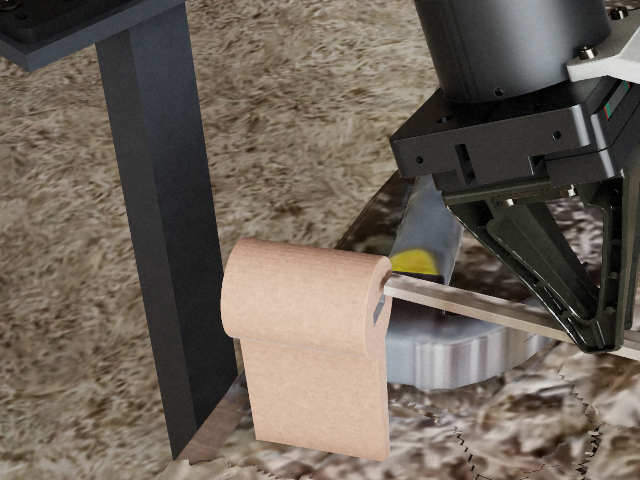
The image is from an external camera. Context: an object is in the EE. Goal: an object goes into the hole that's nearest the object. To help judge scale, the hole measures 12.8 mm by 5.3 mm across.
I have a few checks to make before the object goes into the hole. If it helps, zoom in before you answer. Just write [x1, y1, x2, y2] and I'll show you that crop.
[320, 220, 490, 390]
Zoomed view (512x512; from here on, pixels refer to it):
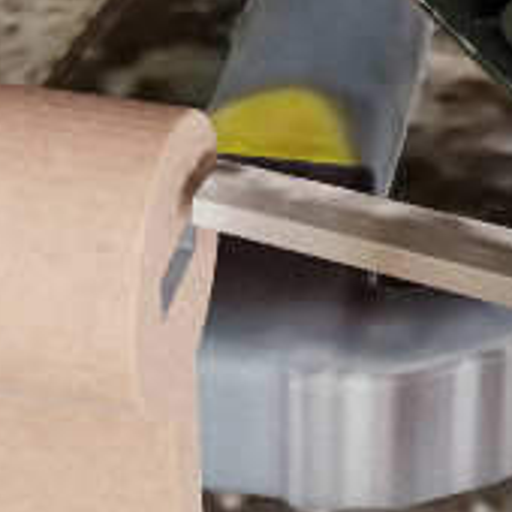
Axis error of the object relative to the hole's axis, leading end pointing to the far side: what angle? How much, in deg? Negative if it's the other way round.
3
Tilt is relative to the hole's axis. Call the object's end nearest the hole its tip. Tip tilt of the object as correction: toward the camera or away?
As correction, the tip should be tilted 3° toward the camera.
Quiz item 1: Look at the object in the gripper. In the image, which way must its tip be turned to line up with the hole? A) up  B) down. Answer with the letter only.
B
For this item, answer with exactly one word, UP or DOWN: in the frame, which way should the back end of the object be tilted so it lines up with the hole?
UP
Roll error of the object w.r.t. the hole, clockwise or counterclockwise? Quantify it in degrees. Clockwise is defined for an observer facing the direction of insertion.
12° clockwise
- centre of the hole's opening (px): (178, 263)
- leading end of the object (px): (202, 190)
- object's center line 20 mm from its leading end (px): (358, 229)
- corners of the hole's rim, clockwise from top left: (192, 214), (194, 247), (165, 314), (163, 280)
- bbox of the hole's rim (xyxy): [163, 214, 194, 314]
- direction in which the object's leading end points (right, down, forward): [-0.91, -0.22, 0.34]
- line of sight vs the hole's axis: 76°
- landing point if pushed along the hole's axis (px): (183, 187)
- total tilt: 7°
